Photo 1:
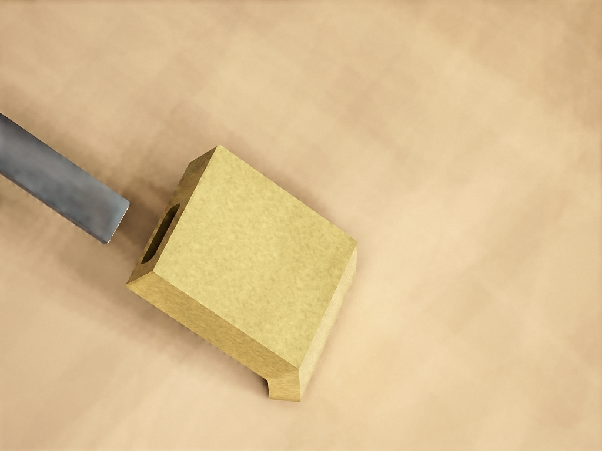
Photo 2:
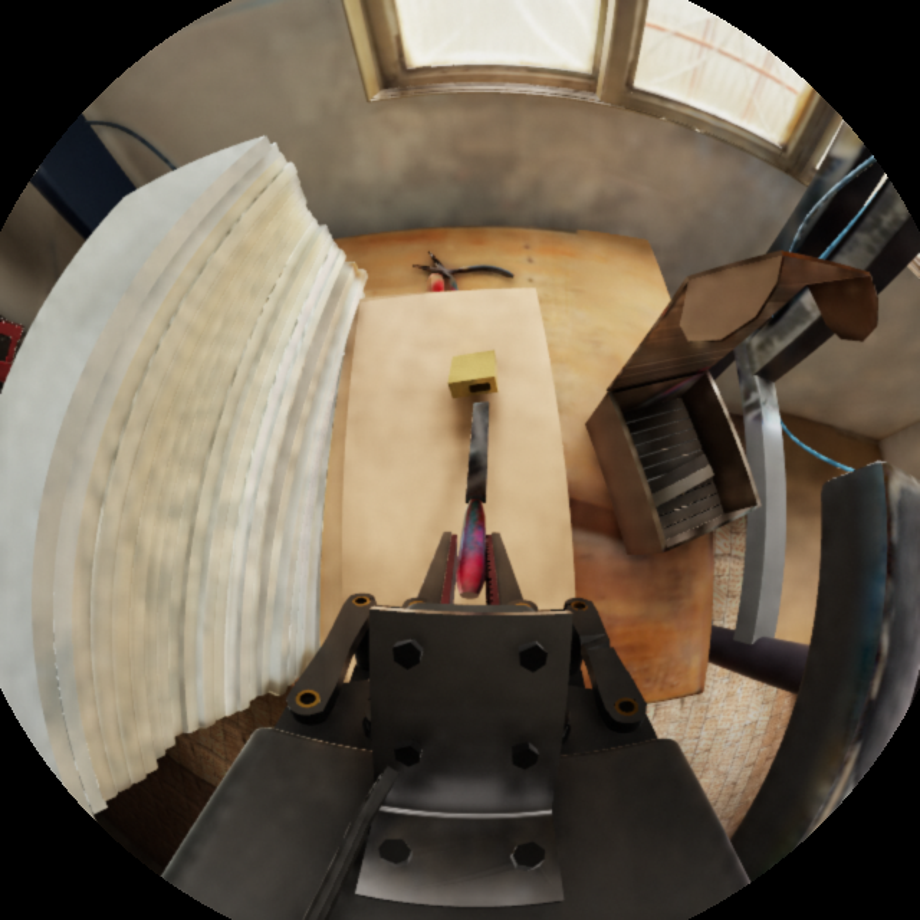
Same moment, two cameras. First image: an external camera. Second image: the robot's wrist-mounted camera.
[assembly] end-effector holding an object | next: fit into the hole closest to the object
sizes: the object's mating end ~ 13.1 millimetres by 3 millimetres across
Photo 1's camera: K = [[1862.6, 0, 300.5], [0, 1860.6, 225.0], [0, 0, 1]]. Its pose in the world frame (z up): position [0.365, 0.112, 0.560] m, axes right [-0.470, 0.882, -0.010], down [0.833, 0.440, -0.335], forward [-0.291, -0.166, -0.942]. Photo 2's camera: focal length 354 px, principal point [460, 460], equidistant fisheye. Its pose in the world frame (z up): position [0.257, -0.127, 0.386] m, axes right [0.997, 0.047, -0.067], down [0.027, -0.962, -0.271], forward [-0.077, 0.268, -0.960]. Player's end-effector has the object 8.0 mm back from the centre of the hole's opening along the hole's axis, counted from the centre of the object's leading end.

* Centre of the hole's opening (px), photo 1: [160, 233]
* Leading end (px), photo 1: [118, 224]
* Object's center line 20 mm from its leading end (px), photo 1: [52, 179]
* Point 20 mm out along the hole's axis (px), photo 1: [94, 188]
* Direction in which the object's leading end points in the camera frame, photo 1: [0.78, 0.55, 0.31]
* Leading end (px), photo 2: [481, 403]
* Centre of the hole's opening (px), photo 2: [479, 387]
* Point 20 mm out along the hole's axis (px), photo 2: [479, 402]
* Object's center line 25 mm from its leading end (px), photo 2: [480, 422]
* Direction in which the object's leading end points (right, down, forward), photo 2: [0.08, -0.71, 0.70]
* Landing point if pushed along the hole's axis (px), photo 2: [481, 397]
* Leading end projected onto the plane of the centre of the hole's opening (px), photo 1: [144, 241]
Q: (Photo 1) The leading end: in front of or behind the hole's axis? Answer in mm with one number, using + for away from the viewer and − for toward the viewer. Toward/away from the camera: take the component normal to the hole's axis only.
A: 9.2
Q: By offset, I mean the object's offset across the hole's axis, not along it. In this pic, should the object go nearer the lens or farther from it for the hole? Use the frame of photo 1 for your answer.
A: Nearer
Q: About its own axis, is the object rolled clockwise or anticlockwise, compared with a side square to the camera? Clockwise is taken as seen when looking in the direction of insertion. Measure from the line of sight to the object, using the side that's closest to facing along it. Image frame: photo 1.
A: Anticlockwise
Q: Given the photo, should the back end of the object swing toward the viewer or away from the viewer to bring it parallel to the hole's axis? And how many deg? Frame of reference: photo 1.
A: 0.4° away
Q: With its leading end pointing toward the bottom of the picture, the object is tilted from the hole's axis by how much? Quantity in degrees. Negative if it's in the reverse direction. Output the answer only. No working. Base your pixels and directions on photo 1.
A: 0.3
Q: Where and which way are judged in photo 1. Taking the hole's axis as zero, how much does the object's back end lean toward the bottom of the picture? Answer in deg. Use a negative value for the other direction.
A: -0.3
